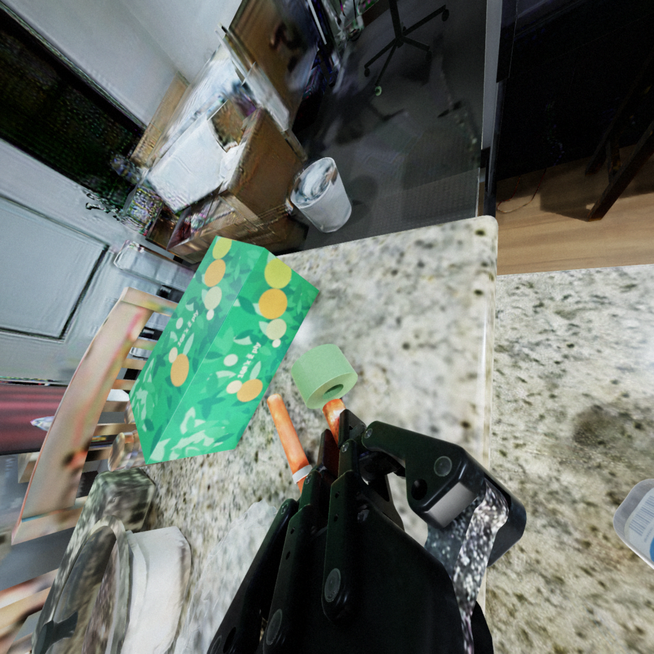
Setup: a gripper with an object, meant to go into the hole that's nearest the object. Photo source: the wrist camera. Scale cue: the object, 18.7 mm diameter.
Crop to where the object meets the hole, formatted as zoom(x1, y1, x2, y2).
zoom(270, 360, 370, 460)
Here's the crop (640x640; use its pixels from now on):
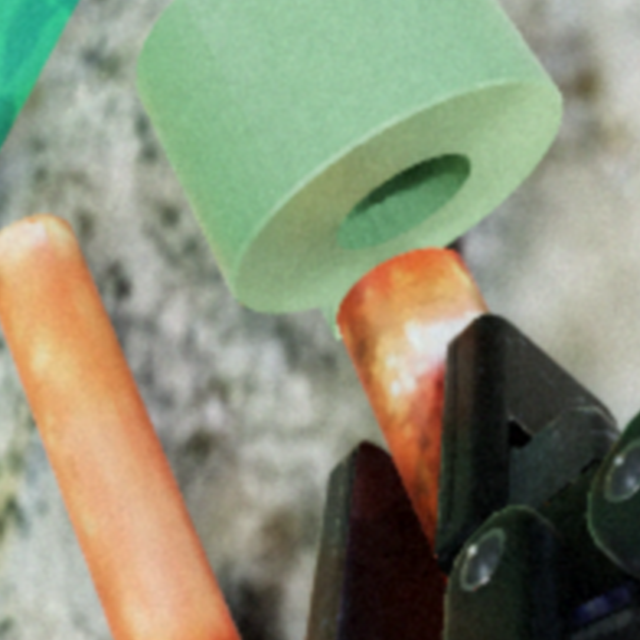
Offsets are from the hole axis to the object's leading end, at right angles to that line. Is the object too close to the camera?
No.
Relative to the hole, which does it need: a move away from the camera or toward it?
toward
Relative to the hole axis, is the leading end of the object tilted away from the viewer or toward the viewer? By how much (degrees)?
14° away
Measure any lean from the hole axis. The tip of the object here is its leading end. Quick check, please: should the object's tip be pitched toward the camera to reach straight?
Yes
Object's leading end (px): [402, 296]
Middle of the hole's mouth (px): [404, 202]
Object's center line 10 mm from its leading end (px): [433, 362]
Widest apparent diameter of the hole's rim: 158 px
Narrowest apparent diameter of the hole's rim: 55 px
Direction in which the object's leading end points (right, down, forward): [-0.37, -0.55, 0.75]
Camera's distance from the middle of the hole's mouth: 19.1 cm
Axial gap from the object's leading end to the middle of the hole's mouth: 9.5 mm
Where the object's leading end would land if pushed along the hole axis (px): [368, 234]
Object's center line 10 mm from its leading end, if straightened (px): [441, 366]
